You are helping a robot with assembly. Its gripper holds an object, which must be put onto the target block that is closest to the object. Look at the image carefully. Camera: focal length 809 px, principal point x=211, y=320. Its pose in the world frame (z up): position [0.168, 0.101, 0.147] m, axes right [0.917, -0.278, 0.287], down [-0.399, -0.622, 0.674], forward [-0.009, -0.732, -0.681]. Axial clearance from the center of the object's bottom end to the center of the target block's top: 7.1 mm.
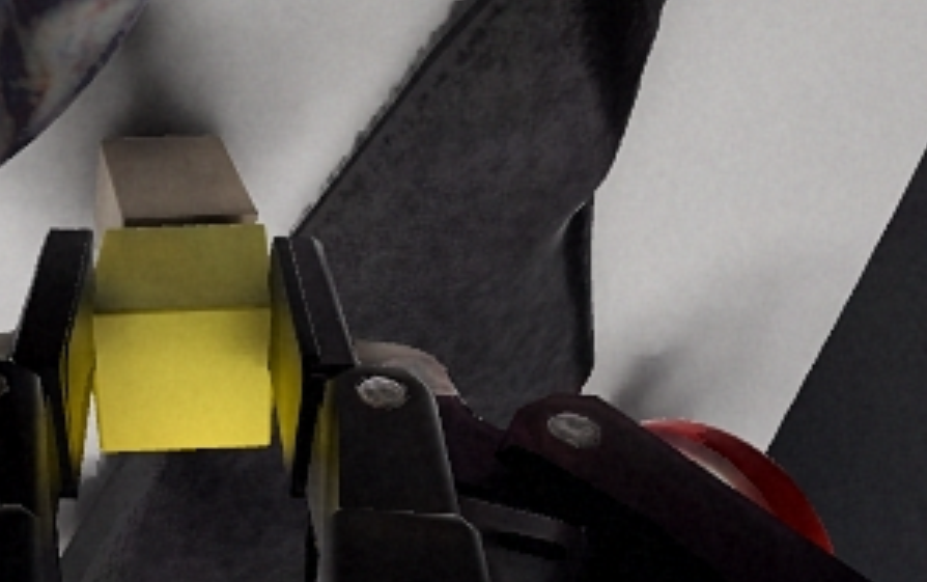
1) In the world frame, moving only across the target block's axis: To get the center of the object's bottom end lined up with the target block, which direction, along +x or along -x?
+x
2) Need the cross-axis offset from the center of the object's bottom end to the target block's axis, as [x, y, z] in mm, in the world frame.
[2.3, 1.0, 0.0]
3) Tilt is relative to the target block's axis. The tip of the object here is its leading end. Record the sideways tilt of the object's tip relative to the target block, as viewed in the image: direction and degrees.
Right, 11°
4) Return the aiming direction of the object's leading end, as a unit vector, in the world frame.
[0.18, -0.26, -0.95]
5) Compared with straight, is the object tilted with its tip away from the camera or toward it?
It's tilted with its tip away from the camera.
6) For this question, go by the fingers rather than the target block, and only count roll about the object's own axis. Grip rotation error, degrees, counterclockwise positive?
+2°
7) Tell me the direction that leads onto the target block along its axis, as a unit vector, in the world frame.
[0.00, 0.00, -1.00]
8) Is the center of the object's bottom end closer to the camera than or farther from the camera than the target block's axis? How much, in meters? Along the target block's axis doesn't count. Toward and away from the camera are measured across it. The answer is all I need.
0.0010 m farther
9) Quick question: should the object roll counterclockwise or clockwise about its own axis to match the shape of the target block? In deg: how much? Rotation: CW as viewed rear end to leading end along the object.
8° clockwise
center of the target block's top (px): x=186, y=261
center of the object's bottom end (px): x=186, y=292
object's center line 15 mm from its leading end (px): x=187, y=337
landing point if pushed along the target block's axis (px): x=177, y=269
